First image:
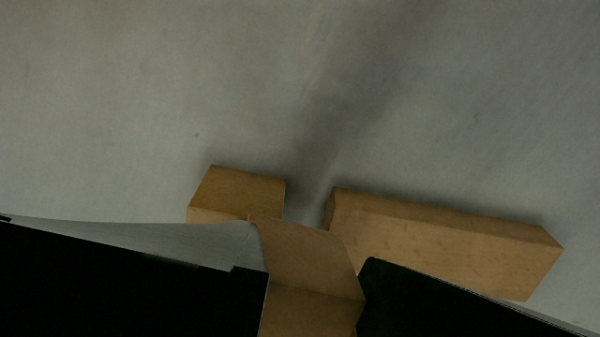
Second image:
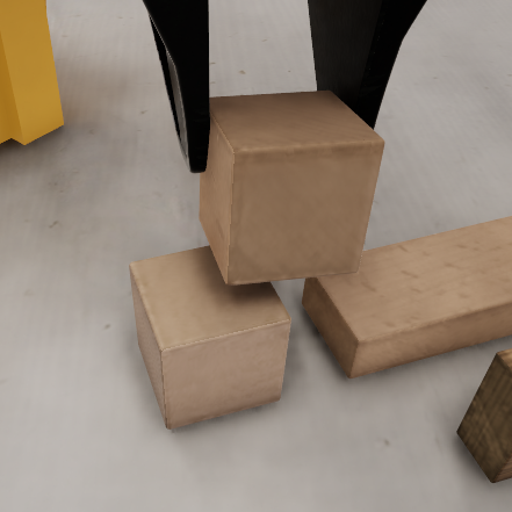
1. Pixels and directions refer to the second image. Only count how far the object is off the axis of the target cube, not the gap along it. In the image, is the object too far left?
No
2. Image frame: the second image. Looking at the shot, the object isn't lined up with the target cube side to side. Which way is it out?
Right
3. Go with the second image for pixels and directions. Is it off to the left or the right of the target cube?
right
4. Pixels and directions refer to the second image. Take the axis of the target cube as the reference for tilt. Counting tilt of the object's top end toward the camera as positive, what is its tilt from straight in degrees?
-9°
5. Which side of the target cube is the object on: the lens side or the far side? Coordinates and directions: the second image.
the far side
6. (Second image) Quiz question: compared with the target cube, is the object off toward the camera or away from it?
Away from it
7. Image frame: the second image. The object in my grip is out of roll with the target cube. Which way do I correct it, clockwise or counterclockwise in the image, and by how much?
Counterclockwise, by 6°.
